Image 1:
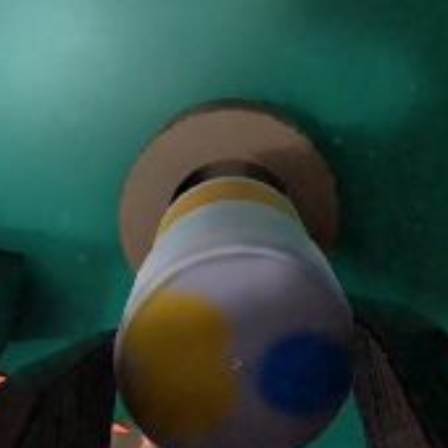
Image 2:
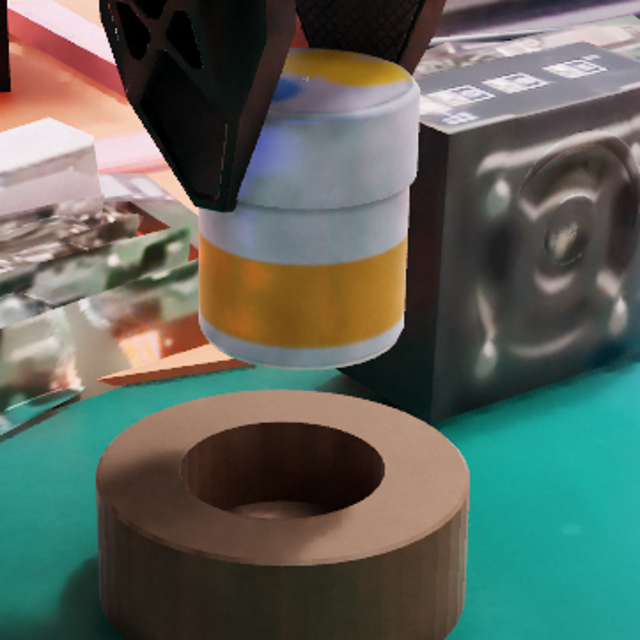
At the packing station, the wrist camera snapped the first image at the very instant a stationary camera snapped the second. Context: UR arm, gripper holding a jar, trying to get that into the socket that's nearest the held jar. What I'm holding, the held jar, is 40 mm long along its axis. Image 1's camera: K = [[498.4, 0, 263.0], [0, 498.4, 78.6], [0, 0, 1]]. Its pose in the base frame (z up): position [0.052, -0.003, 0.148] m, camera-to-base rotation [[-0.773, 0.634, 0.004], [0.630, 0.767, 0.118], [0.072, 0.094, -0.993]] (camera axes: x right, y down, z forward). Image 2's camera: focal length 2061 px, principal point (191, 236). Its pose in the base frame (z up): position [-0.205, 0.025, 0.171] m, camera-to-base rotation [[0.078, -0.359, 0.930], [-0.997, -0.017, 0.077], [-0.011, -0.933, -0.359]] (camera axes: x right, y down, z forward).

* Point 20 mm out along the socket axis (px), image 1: (230, 252)
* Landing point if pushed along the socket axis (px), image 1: (230, 205)
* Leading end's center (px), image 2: (301, 327)
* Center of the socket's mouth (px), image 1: (230, 218)
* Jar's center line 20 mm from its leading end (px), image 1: (231, 293)
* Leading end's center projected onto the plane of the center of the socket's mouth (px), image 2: (299, 475)
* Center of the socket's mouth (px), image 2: (282, 467)
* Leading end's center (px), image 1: (231, 246)
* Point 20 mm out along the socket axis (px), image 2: (282, 351)
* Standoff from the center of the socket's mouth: 0.0250 m
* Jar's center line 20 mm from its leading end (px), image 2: (304, 204)
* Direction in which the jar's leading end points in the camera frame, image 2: [0.00, 0.93, 0.37]
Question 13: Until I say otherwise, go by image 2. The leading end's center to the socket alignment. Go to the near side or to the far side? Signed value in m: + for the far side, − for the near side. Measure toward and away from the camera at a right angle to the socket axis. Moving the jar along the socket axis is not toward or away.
0.0024
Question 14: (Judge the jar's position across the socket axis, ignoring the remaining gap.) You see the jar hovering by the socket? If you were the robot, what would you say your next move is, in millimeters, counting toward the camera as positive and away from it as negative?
-2.4 mm
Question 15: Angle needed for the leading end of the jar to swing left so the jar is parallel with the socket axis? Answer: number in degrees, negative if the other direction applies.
-1
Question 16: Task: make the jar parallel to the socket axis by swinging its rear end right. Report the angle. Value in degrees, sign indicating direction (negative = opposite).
-1
